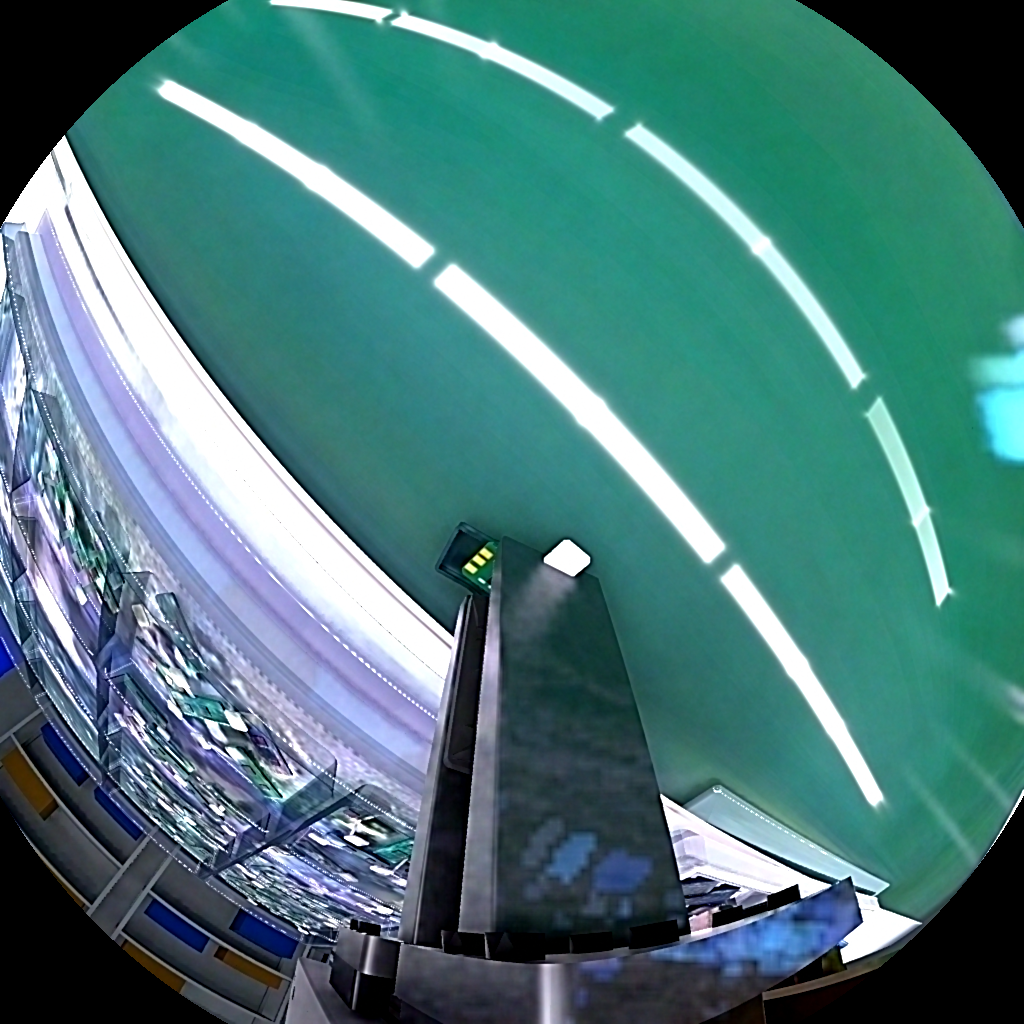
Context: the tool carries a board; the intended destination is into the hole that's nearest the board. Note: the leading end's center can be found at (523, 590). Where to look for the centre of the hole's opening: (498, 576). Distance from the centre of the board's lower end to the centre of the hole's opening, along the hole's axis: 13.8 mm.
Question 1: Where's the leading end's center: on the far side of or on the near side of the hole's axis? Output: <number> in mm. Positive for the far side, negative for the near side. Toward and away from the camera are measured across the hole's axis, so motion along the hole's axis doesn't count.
-3.5
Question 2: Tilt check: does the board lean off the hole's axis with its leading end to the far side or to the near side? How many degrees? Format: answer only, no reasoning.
Near side, 14 deg
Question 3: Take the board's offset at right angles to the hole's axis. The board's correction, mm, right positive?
-6.6 mm
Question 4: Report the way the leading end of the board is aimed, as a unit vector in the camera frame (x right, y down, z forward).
[0.09, -0.45, 0.89]
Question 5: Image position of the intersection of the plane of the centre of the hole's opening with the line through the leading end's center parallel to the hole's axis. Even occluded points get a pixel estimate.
(525, 569)
